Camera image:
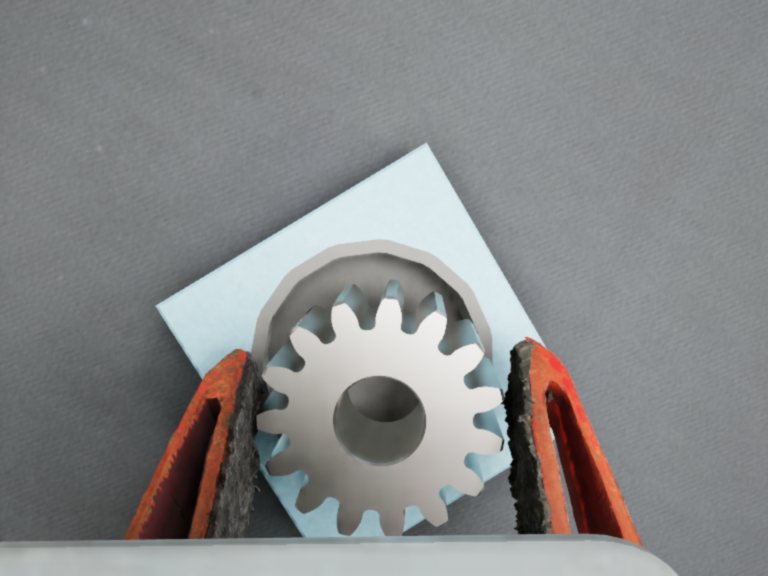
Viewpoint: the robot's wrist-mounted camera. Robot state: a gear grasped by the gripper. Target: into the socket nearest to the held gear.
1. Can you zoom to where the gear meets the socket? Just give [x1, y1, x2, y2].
[170, 136, 610, 576]
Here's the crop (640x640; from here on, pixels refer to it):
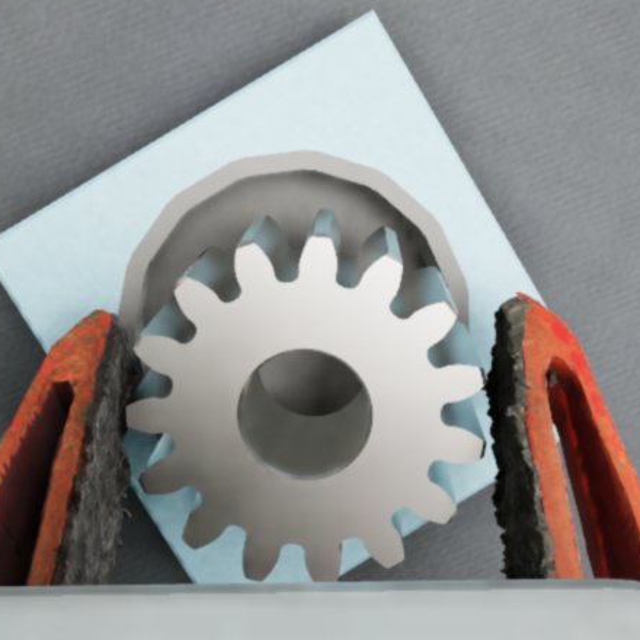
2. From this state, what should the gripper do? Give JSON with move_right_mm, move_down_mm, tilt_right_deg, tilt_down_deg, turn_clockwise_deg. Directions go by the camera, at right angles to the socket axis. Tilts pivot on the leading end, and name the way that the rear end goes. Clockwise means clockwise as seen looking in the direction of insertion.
{"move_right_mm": -2.0, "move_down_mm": -3.6, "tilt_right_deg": 6, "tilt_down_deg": -3, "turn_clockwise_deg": 0}
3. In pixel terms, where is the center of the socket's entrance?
(295, 328)
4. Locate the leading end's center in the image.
(313, 362)
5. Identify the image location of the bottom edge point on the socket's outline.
(295, 484)
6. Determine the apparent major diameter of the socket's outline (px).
316 px
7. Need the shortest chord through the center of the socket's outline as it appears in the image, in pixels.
310 px
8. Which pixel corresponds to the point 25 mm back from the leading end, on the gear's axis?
(304, 414)
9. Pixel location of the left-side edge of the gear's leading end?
(158, 360)
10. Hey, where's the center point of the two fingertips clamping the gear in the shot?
(310, 305)
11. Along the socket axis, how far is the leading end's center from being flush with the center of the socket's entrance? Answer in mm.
Unclear when looking along the axis: probably 2 to 20 mm. A look from the side would help.
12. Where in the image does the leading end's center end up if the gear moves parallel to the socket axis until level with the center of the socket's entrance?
(309, 353)
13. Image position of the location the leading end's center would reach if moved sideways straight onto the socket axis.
(298, 336)
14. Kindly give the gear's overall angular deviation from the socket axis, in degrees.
7°
